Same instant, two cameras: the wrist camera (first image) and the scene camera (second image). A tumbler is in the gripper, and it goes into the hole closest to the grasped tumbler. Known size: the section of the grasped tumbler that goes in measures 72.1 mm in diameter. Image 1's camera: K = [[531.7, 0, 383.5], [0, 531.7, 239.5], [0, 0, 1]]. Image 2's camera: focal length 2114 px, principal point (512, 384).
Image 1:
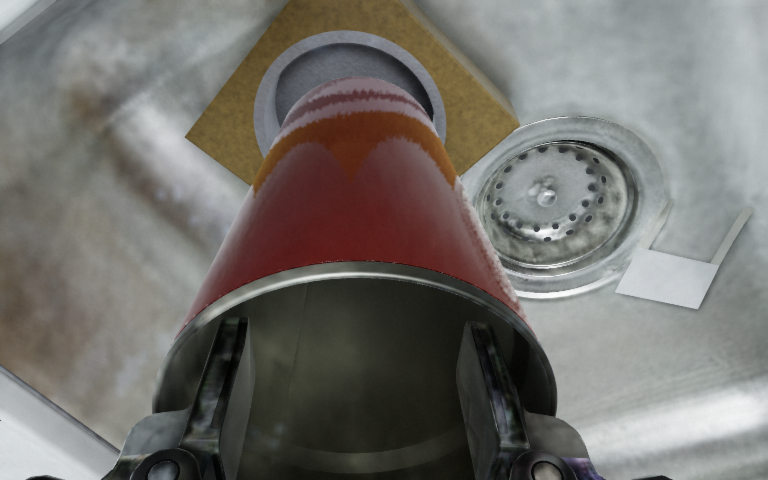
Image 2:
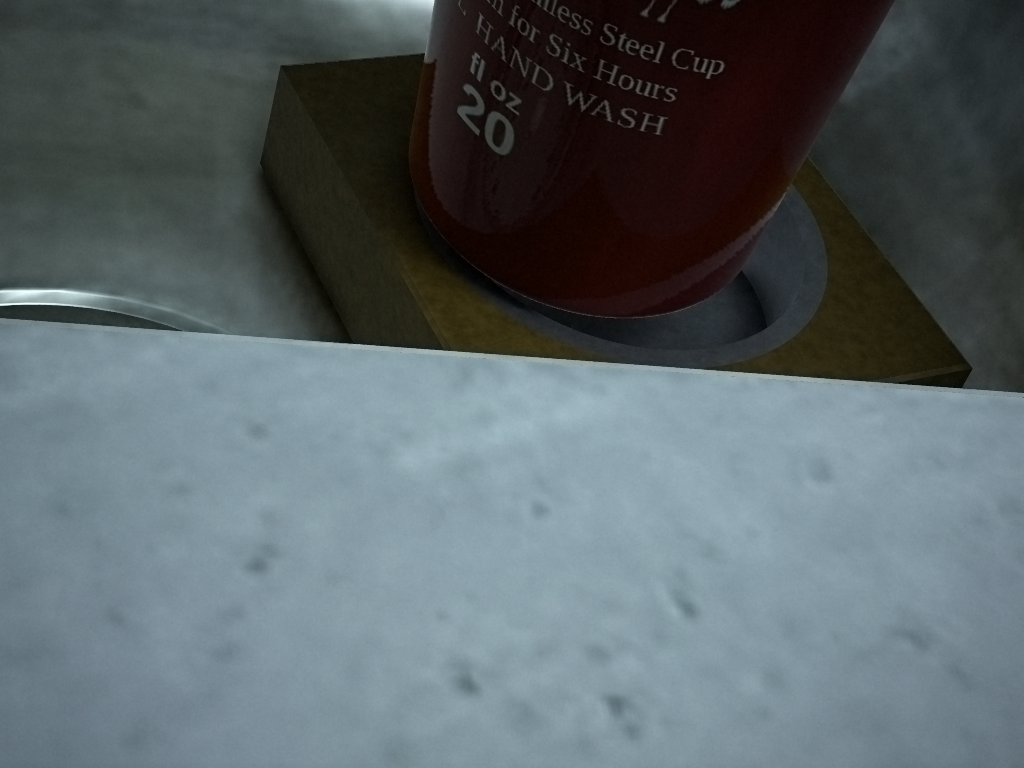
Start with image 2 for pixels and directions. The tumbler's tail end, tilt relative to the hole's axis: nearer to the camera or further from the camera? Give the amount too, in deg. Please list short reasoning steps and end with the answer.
If it were straight, the tumbler would be seen about 53° from end-on
It's seen about 48° from end-on
Its tail end leans 53 - 48 = 5° nearer to the camera, so its leading end points further from the camera
Final answer: Nearer, 5°

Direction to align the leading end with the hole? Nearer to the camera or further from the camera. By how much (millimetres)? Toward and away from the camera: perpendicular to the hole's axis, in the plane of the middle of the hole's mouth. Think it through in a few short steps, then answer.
Image 2: leading end at (583, 187), hole at (623, 214)
Image 1: leading end at (358, 154), hole at (349, 130)
Let g be the gap along the axis, d the offset away from image 2's camera, and s the offset to the right in image 2
s ≈ -9.1 mm
In image 2 it looks 2.1 mm out along the axis: 0.79 g + 0.61 d + 0.01 s = 2.1
In image 1 it looks 6.1 mm across the axis (right is positive): -0.93 d - 0.37 s = 6.1
Solving: g = 5.0 mm, d = -2.9 mm
Final answer: Further, 2.9 mm

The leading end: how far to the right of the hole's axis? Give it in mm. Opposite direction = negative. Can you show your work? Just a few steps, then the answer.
Leading end at (583, 187), hole at (623, 214)
Gap along the axis ≈ 5.0 mm
Pushed straight in, it lands at (576, 207)
Its miss has a component of 46.5 px to the left
Scale that way ≈ 5.11 px/mm
Offset = 46.5 / 5.11 = 9.1 mm
Final answer: -9.1
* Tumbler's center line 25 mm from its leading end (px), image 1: (358, 180)
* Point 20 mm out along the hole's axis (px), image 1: (344, 150)
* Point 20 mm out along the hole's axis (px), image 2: (652, 135)
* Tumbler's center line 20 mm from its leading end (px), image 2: (610, 112)
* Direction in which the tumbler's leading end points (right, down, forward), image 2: [-0.23, 0.63, 0.74]
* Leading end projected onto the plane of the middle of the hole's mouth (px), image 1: (359, 149)

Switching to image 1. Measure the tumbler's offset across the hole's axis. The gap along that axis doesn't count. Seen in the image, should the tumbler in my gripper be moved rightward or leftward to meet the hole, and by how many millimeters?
Leftward, 5.9 mm

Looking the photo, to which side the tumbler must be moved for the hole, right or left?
Left
